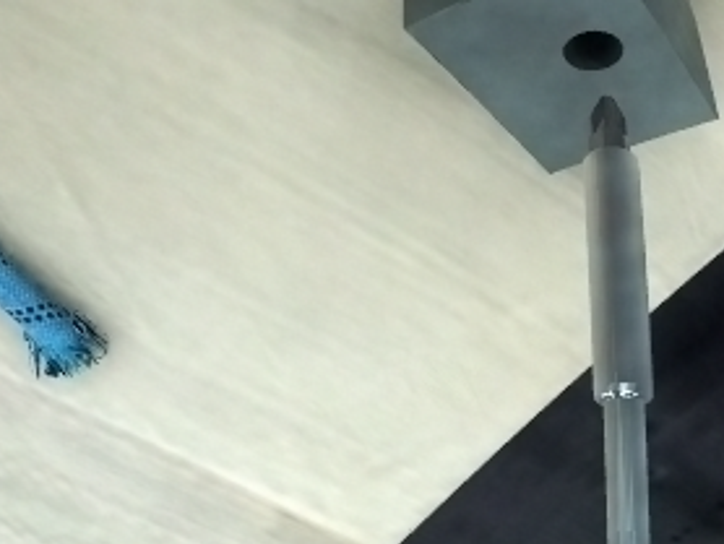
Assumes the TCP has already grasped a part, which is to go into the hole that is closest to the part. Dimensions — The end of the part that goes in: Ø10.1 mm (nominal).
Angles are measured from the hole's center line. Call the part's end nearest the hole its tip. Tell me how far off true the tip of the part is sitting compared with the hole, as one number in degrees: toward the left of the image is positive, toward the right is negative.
-3.7°

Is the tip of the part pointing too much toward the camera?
Yes

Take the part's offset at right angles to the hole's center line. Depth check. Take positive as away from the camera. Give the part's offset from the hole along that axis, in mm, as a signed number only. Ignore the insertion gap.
-5.5

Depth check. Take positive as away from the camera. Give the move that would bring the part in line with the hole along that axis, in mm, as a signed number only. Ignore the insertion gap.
+5.5

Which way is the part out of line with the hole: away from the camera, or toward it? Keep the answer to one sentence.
It is out of line toward the camera.

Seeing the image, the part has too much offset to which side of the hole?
The right

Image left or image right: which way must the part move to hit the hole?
Image left
